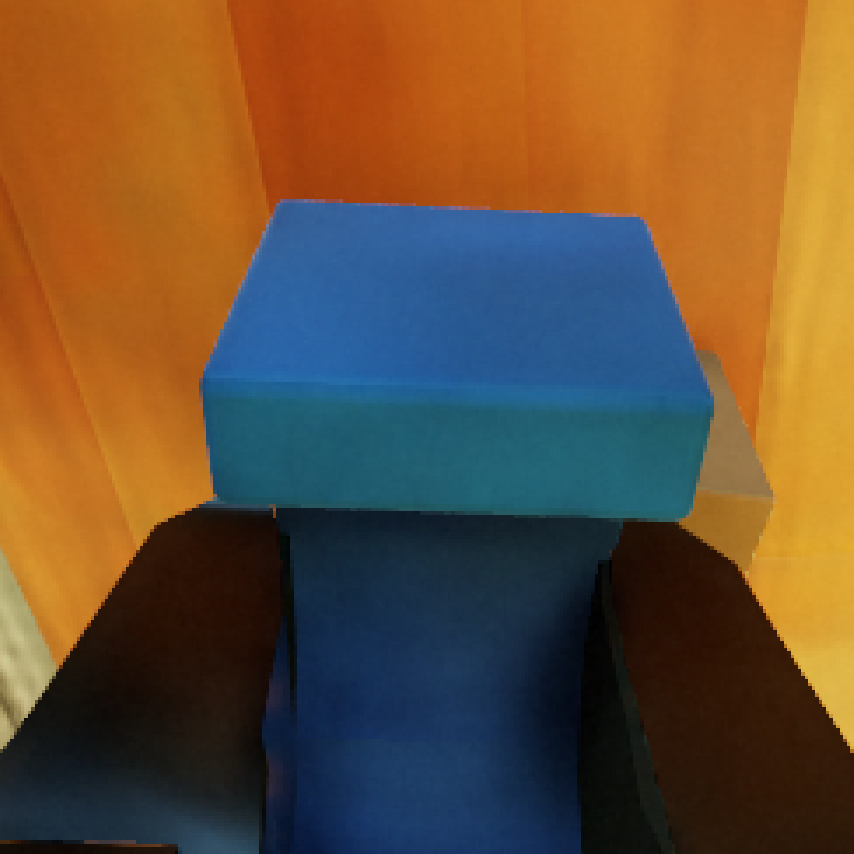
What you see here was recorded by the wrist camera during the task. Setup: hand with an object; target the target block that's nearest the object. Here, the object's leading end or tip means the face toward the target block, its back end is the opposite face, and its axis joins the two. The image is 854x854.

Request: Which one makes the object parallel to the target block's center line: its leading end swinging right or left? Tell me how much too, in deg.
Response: Right, 1°
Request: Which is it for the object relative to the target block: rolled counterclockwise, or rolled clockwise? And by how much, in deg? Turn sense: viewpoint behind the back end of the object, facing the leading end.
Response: Counterclockwise, 5°
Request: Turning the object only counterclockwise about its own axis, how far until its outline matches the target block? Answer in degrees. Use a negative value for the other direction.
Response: -5
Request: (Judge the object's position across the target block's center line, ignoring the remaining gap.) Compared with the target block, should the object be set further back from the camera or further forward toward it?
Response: Further back
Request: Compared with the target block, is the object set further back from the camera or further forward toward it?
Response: Further forward
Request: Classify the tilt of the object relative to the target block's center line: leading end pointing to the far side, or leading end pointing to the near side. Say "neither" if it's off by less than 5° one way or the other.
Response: neither
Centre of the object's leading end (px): (449, 499)
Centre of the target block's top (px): (608, 589)
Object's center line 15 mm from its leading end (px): (446, 607)
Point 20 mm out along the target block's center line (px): (632, 742)
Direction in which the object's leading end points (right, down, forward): [-0.01, -0.57, 0.83]
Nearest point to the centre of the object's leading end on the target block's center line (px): (611, 607)
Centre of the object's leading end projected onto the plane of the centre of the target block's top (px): (450, 482)
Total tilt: 1°
